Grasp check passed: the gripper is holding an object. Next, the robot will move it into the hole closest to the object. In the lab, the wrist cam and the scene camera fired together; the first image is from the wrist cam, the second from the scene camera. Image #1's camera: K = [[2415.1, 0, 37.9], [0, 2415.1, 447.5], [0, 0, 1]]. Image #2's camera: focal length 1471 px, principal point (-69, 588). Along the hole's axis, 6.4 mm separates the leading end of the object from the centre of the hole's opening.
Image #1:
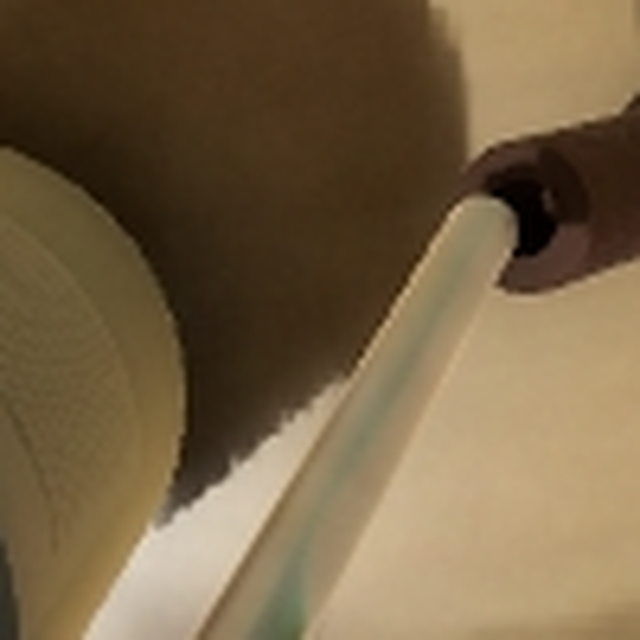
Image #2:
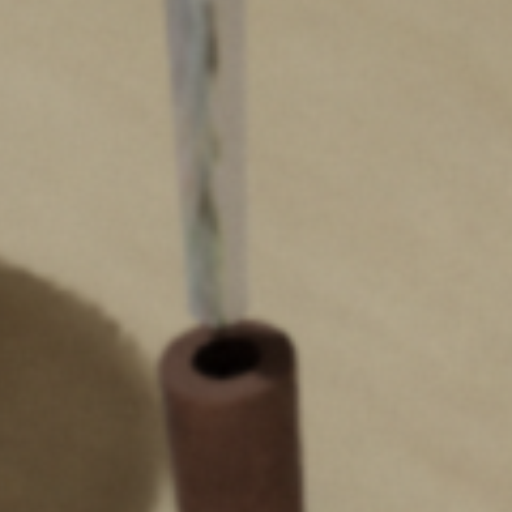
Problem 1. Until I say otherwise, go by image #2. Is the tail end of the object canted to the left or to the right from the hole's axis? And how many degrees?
2 degrees right
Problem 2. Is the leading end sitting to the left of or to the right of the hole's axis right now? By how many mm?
0.2 mm left
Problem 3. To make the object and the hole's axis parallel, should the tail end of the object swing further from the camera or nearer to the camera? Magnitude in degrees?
19 degrees further
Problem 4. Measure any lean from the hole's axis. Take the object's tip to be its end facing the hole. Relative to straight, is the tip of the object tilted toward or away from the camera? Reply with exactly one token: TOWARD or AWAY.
AWAY
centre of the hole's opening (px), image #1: (521, 218)
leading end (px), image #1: (483, 229)
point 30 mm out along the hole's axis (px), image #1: (338, 271)
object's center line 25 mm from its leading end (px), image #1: (419, 344)
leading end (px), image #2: (218, 301)
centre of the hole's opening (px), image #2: (226, 358)
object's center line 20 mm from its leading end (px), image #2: (212, 150)
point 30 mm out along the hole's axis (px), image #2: (198, 59)
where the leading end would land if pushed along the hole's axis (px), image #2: (223, 357)
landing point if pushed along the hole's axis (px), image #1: (518, 219)
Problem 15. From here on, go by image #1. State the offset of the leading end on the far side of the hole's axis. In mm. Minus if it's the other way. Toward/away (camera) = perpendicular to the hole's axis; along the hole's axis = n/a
0.3
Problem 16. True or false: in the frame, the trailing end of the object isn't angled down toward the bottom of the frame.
False
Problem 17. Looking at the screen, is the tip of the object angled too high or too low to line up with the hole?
Too high
